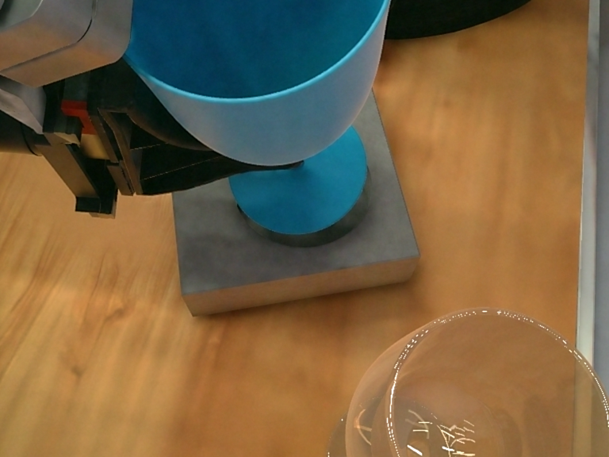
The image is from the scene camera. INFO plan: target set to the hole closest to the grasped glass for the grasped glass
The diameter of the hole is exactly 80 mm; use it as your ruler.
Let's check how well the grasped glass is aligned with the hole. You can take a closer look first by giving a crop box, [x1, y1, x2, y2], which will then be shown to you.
[130, 0, 490, 360]
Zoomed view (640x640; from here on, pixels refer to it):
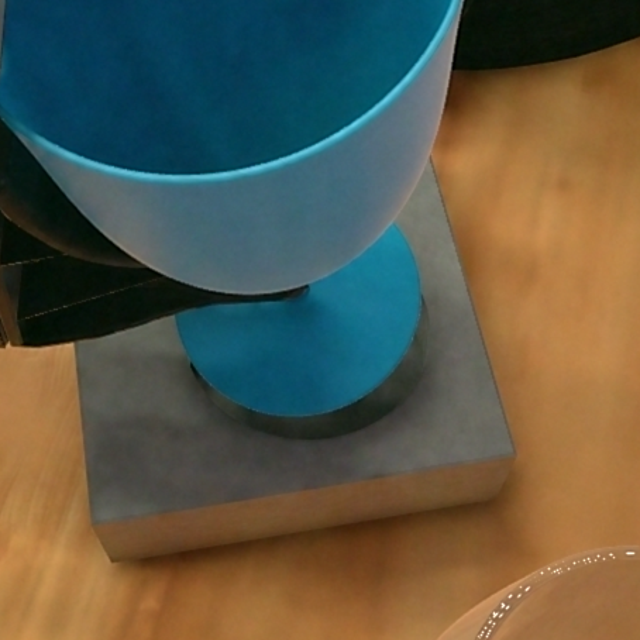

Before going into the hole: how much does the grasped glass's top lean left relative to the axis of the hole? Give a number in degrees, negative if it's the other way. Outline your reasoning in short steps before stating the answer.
Bottom at [296, 296]
50 mm back along its center line: [279, 232]
If it were straight, that would be at [297, 197]
The difference has a component of 17.9 px left
At about 3.82 px/mm, that's 17.9 / 3.82 = 4.7 mm
Its top leans asin(4.7 / 50) = 5° that way, so its bottom points right
Answer: 5

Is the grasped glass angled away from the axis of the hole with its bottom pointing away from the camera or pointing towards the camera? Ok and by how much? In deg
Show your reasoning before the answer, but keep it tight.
Bottom at [296, 296]
50 mm back along its center line: [279, 232]
If it were straight, that would be at [297, 197]
The difference has a component of 32.4 px towards the camera
At about 3.15 px/mm, that's 32.4 / 3.15 = 10.3 mm
Its top leans asin(10.3 / 50) = 12° that way, so its bottom points away from the camera
Answer: 12° away

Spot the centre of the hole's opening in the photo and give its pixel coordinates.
[307, 326]

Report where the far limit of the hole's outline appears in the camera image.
[308, 224]

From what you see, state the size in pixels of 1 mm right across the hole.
3.1

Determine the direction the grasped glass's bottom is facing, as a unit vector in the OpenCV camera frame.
[0.08, 0.23, 0.97]

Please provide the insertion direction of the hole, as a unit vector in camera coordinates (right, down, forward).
[-0.02, 0.43, 0.90]

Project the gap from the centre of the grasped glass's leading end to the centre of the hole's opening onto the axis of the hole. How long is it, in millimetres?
19.1 mm

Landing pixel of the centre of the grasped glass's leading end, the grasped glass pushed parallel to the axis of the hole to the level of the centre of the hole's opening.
[296, 327]

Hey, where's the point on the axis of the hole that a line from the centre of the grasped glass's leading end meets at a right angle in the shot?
[308, 295]
